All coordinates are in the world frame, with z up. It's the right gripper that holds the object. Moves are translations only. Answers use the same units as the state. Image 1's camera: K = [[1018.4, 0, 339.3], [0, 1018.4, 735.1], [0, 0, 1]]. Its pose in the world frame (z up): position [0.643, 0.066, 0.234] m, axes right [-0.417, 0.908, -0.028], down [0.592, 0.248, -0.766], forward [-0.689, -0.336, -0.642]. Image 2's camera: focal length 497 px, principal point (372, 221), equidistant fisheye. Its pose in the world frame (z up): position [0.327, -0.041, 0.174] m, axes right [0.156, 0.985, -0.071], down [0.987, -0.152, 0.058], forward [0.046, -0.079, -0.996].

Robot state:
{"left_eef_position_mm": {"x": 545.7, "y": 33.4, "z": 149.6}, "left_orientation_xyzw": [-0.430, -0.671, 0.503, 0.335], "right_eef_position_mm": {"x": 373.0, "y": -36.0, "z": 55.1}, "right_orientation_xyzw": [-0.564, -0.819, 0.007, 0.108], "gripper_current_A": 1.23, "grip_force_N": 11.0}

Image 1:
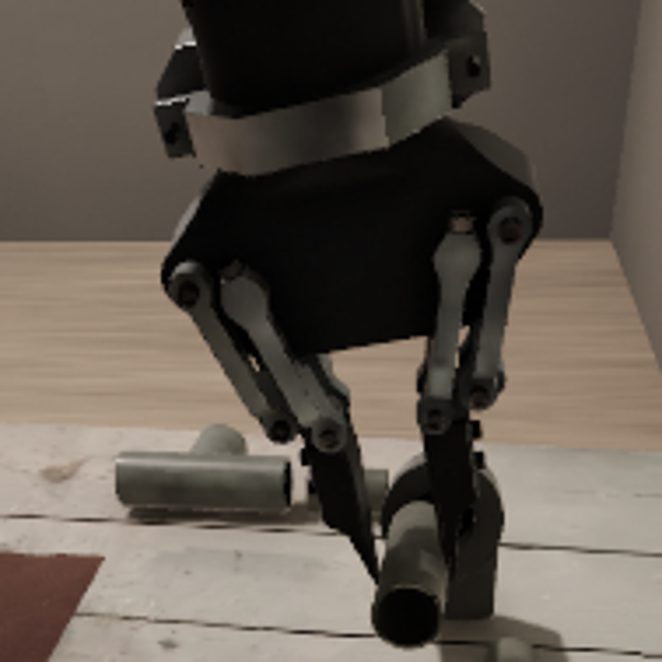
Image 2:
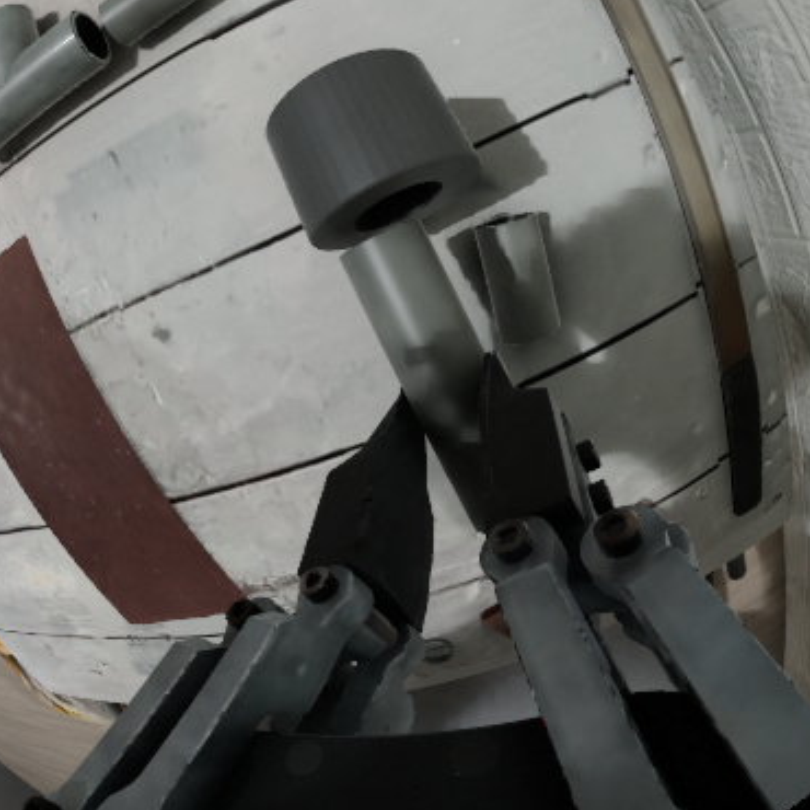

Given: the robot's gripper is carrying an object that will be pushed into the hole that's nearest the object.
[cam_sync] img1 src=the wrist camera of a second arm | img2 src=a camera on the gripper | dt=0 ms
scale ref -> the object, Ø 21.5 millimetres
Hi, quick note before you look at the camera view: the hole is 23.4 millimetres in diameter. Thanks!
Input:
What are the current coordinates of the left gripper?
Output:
{"x": 545.7, "y": 33.4, "z": 149.6}
